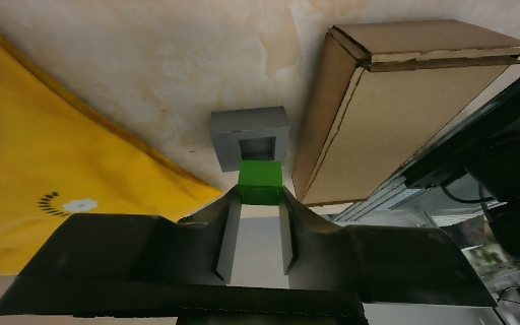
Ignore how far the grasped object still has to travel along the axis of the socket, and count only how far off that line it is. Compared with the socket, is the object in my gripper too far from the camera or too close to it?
It's too close to the camera.
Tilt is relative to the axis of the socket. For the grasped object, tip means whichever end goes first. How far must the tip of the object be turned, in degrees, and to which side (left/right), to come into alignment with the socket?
8 degrees, left
